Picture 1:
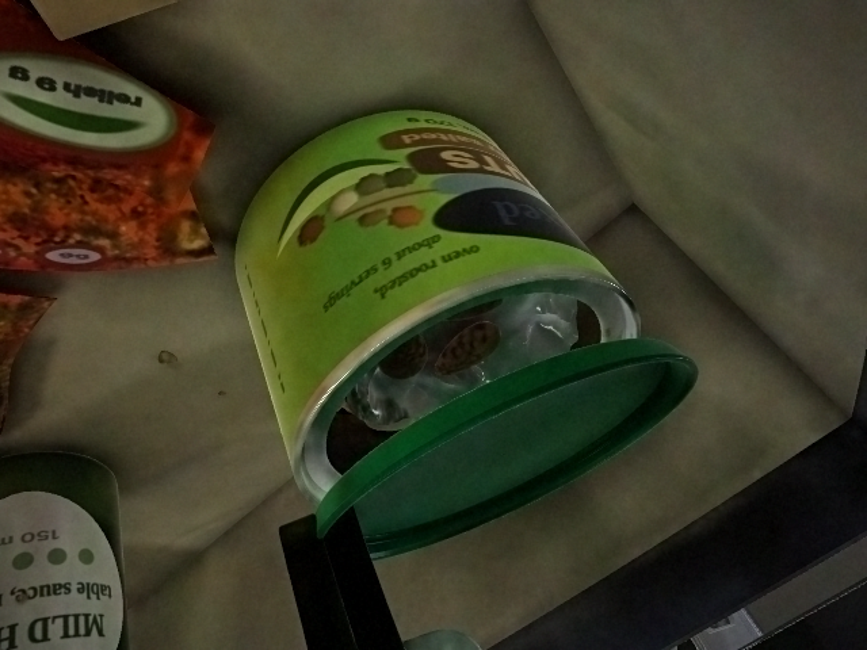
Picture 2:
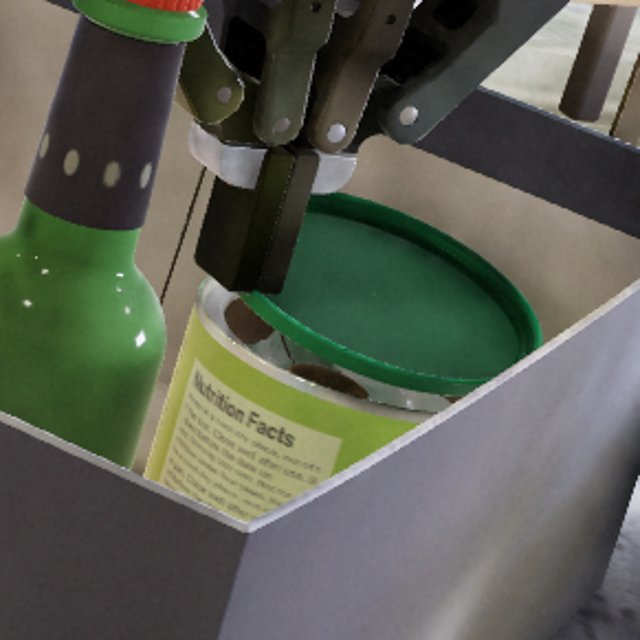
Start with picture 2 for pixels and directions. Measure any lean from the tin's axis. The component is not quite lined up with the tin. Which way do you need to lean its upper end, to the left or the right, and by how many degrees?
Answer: To the left, 6°

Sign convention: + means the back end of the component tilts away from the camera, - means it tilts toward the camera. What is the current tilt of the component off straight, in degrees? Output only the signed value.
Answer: -7

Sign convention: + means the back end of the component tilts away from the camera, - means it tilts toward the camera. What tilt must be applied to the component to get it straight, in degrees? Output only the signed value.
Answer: +7

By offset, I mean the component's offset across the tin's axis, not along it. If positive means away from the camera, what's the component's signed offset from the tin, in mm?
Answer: +1.1 mm

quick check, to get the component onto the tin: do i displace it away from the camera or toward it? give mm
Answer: toward the camera, 1.1 mm

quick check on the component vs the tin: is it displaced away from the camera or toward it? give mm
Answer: away from the camera, 1.1 mm
